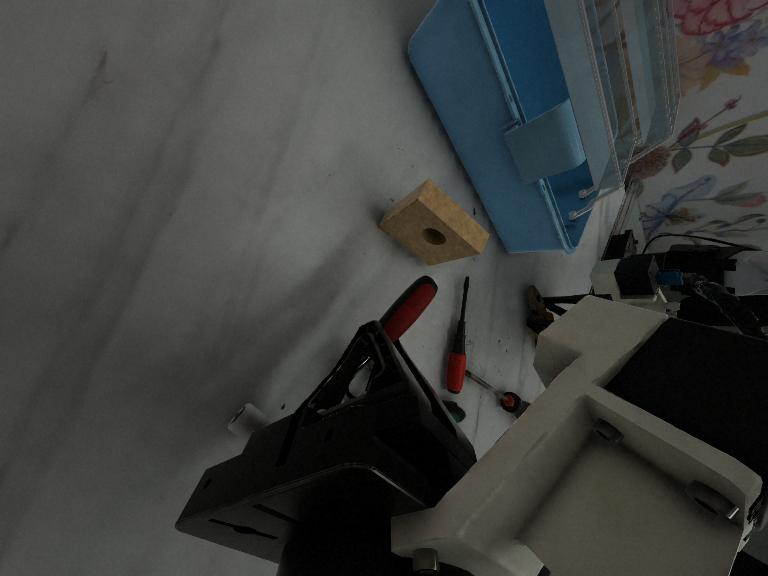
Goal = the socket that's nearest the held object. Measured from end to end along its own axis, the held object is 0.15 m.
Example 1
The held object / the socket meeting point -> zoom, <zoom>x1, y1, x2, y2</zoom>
<zoom>340, 210, 520, 390</zoom>
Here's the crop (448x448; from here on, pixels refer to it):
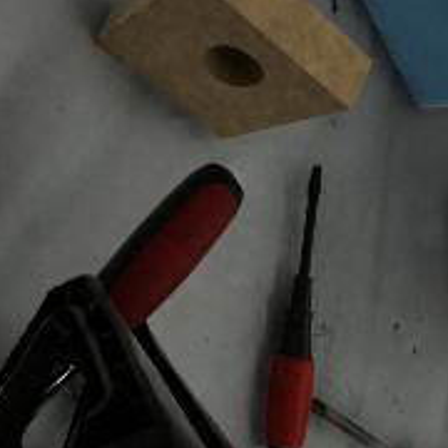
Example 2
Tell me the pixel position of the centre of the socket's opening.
[231, 67]
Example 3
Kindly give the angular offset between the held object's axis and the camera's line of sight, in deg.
67
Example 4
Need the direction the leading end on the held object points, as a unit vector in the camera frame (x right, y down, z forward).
[0.68, -0.69, 0.24]
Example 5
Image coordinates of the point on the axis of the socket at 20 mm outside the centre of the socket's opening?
[205, 120]
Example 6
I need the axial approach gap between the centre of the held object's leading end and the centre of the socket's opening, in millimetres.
34
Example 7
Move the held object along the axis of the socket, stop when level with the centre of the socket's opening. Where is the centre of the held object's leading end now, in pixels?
[271, 81]
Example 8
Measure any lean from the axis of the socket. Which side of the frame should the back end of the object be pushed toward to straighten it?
Right
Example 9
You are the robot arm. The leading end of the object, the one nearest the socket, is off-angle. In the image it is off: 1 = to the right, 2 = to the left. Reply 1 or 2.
1
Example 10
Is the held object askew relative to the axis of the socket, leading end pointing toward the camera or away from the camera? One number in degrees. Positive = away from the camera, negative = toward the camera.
1
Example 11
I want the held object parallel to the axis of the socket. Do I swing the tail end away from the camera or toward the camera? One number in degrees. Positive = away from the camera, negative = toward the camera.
1
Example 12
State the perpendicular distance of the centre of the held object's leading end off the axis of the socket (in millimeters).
13
